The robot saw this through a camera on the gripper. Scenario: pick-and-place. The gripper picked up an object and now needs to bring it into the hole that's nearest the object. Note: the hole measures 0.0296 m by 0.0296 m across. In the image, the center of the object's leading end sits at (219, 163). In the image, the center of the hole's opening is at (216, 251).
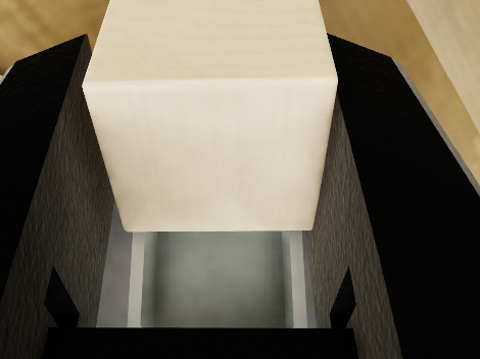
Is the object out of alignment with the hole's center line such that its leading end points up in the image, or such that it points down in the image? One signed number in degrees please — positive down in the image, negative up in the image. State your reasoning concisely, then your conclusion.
Leading end at (219, 163)
20 mm back along its center line: (213, 65)
If it were straight, that would be at (214, 115)
The difference has a component of 56.1 px up in the image
At about 6.73 px/mm, that's 56.1 / 6.73 = 8.3 mm
Its back end leans asin(8.3 / 20) = 25° that way, so its leading end points down in the image
Final answer: 25
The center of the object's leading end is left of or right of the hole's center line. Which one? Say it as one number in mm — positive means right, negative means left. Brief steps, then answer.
Leading end at (219, 163), hole at (216, 251)
Gap along the axis ≈ 23.6 mm
Pushed straight in, it lands at (222, 197)
Its miss has a component of 6.5 px right
Scale that way ≈ 4.84 px/mm
Offset = 6.5 / 4.84 = 1.3 mm
Final answer: 1.3
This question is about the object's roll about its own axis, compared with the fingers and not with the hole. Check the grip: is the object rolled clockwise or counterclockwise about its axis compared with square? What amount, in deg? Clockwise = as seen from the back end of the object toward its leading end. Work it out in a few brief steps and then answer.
Across its leading end, its midline runs from (135, 164) to (304, 161)
Square in the fingers, that would run from (135, 165) to (303, 160)
So it's rolled about 1° clockwise
Final answer: Clockwise, 1°
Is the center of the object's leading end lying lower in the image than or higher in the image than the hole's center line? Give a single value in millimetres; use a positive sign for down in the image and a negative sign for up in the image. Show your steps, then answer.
Leading end at (219, 163), hole at (216, 251)
Gap along the axis ≈ 23.6 mm
Pushed straight in, it lands at (222, 197)
Its miss has a component of 53.4 px up in the image
Scale that way ≈ 4.81 px/mm
Offset = 53.4 / 4.81 = 11.1 mm
Final answer: -11.1
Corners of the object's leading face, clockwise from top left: (145, 109), (295, 106), (314, 232), (123, 233)
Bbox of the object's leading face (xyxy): [123, 106, 314, 233]
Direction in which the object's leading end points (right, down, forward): [0.05, 0.71, 0.71]
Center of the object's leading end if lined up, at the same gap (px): (211, 229)
